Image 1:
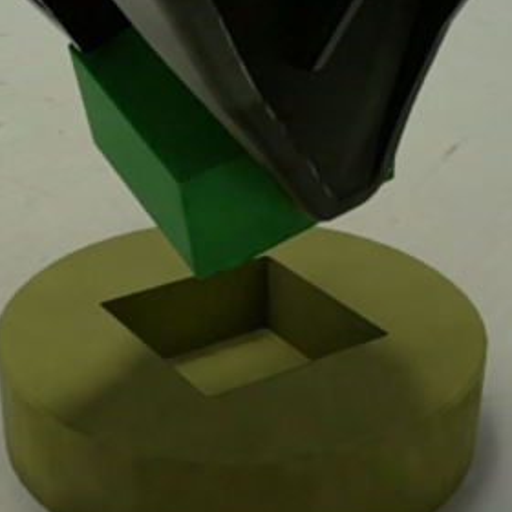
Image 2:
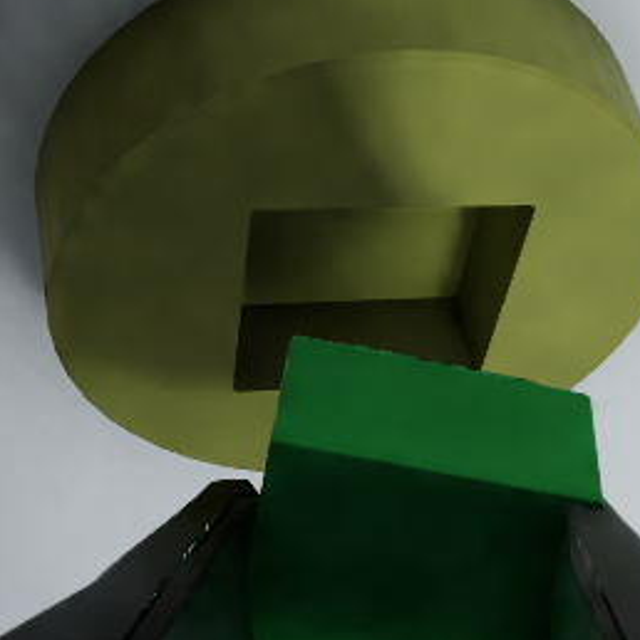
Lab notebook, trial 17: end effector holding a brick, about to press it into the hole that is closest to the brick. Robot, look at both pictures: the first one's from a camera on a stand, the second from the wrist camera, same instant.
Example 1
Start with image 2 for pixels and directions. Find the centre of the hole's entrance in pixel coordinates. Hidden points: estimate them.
(377, 303)

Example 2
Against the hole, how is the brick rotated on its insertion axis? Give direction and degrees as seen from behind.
Clockwise 4°

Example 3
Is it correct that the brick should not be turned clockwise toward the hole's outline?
Yes

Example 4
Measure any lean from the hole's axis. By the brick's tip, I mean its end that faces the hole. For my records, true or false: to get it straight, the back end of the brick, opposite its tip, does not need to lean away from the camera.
False

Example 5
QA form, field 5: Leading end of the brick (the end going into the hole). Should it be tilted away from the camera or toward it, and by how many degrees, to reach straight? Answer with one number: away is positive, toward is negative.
-23°

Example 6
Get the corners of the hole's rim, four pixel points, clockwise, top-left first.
(251, 209), (536, 205), (478, 377), (232, 392)

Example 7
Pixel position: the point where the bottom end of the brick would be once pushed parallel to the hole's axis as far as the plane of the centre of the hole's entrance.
(376, 303)

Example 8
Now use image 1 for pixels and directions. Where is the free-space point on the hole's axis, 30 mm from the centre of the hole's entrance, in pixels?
(242, 135)

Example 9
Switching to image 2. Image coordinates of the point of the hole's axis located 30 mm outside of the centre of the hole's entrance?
(431, 510)

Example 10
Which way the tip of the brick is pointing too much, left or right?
It points too much to the right.

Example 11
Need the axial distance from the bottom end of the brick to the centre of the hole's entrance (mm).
22.7 mm

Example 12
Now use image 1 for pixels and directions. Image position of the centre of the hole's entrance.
(240, 318)

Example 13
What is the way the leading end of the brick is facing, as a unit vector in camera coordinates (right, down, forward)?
[0.11, 0.59, 0.80]

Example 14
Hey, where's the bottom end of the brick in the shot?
(243, 183)

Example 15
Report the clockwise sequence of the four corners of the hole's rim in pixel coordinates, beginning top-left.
(97, 303), (267, 254), (390, 334), (207, 397)

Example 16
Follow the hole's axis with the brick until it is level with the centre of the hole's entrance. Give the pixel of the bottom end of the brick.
(241, 318)

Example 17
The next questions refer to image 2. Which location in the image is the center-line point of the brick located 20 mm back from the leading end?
(409, 571)

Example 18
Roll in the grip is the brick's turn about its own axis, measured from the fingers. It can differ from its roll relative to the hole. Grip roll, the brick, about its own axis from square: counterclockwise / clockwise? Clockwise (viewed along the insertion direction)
Clockwise

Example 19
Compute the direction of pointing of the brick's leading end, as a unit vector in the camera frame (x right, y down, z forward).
[-0.04, -0.61, 0.79]

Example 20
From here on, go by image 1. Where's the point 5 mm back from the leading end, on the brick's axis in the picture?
(240, 159)

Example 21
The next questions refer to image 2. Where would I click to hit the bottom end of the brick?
(415, 456)

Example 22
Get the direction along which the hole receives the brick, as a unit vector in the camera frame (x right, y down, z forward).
[-0.26, -0.83, 0.49]

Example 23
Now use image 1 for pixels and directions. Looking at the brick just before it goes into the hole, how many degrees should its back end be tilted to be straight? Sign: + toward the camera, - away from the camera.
-25°

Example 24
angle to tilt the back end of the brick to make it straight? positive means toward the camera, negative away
-25°
